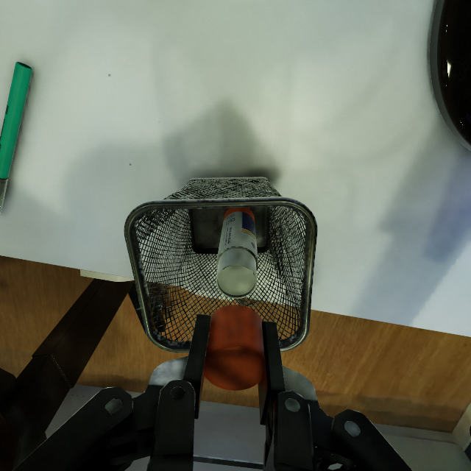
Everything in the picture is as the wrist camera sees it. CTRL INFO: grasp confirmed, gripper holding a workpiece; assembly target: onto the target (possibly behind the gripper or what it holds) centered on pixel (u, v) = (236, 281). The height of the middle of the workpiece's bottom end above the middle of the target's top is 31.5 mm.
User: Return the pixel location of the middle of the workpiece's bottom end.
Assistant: (235, 326)
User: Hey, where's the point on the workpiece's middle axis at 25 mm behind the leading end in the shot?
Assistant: (234, 369)
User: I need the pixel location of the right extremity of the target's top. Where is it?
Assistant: (257, 282)
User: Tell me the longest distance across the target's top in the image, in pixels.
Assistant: 41 px
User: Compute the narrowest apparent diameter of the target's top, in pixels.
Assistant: 34 px
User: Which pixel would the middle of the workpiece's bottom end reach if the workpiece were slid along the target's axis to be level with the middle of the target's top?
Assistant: (236, 289)
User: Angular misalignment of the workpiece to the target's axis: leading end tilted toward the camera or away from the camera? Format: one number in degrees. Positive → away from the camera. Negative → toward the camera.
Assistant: 0.1
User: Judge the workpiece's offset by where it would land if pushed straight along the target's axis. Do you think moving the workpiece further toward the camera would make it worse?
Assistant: No
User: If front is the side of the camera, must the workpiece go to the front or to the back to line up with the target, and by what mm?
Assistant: To the front, 5.1 mm.
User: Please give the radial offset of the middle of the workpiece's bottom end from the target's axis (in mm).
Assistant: 5.1 mm
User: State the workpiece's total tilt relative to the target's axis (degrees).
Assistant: 0.3°
